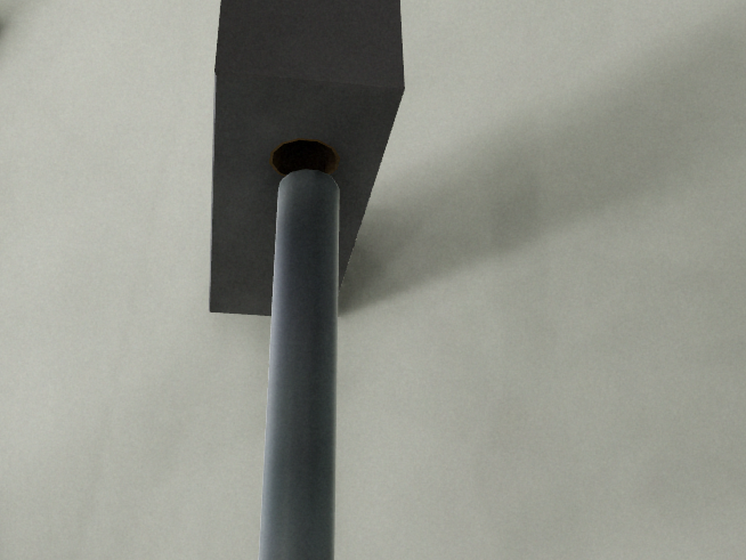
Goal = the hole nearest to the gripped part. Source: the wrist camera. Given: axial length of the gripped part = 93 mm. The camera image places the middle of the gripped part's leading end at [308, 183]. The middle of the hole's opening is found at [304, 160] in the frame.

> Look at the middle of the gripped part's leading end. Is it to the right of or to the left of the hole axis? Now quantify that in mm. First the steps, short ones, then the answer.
Leading end at [308, 183], hole at [304, 160]
Gap along the axis ≈ 2.8 mm
Pushed straight in, it lands at [309, 169]
Its miss has a component of 4.7 px to the right
Scale that way ≈ 6.16 px/mm
Offset = 4.7 / 6.16 = 0.8 mm
Answer: 0.8 mm right

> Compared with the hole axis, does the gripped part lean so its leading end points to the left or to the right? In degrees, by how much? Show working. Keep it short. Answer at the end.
Leading end at [308, 183]
50 mm back along its center line: [298, 492]
If it were straight, that would be at [303, 491]
The difference has a component of 4.9 px to the left
At about 7.48 px/mm, that's 4.9 / 7.48 = 0.7 mm
Its tail end leans asin(0.7 / 50) = 1° that way, so its leading end points to the right
Answer: 1 degree right

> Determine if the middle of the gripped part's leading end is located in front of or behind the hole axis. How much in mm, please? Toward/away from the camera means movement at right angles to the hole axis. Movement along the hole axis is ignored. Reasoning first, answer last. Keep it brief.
Leading end at [308, 183], hole at [304, 160]
Gap along the axis ≈ 2.8 mm
Pushed straight in, it lands at [309, 169]
Its miss has a component of 8.5 px away from the viewer
Scale that way ≈ 3.69 px/mm
Offset = 8.5 / 3.69 = 2.3 mm
Answer: 2.3 mm behind

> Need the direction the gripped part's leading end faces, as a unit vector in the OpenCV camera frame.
[0.02, -0.89, 0.46]
